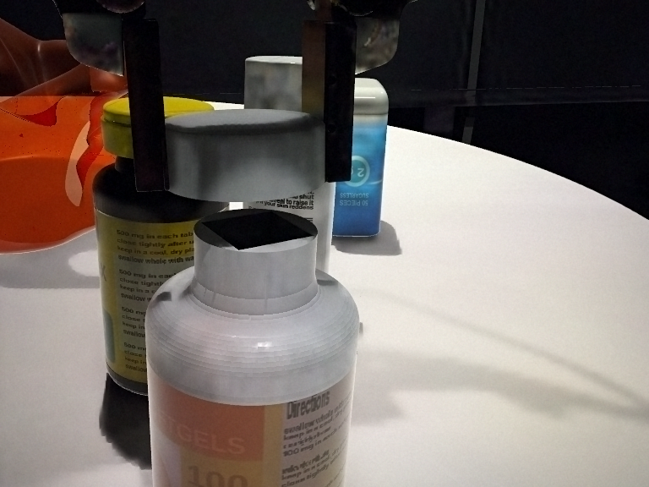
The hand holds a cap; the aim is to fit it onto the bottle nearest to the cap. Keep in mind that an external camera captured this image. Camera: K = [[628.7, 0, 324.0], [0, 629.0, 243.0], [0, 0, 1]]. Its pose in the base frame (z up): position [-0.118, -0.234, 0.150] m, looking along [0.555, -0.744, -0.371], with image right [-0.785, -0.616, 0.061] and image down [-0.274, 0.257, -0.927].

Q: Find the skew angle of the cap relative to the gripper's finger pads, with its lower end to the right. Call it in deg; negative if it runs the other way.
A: 1

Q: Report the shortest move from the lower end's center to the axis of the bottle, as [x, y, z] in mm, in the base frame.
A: [-3.4, -0.7, 0.0]

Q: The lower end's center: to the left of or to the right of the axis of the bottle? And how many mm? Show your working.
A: Lower end at (245, 179), bottle at (256, 228)
Gap along the axis ≈ 12.1 mm
Pushed straight on, it lands at (244, 225)
Its miss has a component of 11.7 px to the left
Scale that way ≈ 4.0 px/mm
Offset = 11.7 / 4.0 = 2.9 mm
Final answer: 2.9 mm left

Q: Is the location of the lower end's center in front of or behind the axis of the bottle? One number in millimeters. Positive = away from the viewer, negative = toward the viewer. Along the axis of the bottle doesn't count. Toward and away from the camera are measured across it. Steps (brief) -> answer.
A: Lower end at (245, 179), bottle at (256, 228)
Gap along the axis ≈ 12.1 mm
Pushed straight on, it lands at (244, 225)
Its miss has a component of 2.6 px away from the viewer
Scale that way ≈ 1.4 px/mm
Offset = 2.6 / 1.4 = 1.9 mm
Final answer: 1.9

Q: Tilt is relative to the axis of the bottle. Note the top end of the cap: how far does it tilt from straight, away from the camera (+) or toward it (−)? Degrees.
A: 2°

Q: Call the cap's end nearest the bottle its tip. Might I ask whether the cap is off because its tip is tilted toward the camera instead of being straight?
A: Yes

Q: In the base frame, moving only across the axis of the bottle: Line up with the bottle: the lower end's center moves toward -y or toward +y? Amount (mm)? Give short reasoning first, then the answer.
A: Move to the right ≈ 2.9 mm, along [-0.72, -0.69, 0.00]
Move away from the viewer ≈ -1.9 mm, along [0.69, -0.72, 0.00]
y: 2.9 × -0.69 + -1.9 × -0.72 = -0.6 mm
Final answer: 0.6 mm -y

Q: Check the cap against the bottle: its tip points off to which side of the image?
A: Right

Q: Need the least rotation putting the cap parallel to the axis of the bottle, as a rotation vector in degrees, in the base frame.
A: [1, -4, 0]

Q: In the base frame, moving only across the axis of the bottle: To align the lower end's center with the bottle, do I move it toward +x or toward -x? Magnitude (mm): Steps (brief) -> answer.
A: Move to the right ≈ 2.9 mm, along [-0.72, -0.69, 0.00]
Move away from the viewer ≈ -1.9 mm, along [0.69, -0.72, 0.00]
x: 2.9 × -0.72 + -1.9 × 0.69 = -3.4 mm
Final answer: 3.4 mm -x

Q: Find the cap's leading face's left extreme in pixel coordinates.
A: (164, 181)

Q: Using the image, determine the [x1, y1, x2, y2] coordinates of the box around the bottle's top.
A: [193, 208, 317, 252]

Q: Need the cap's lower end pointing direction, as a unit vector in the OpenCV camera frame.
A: [0.00, 0.94, 0.34]
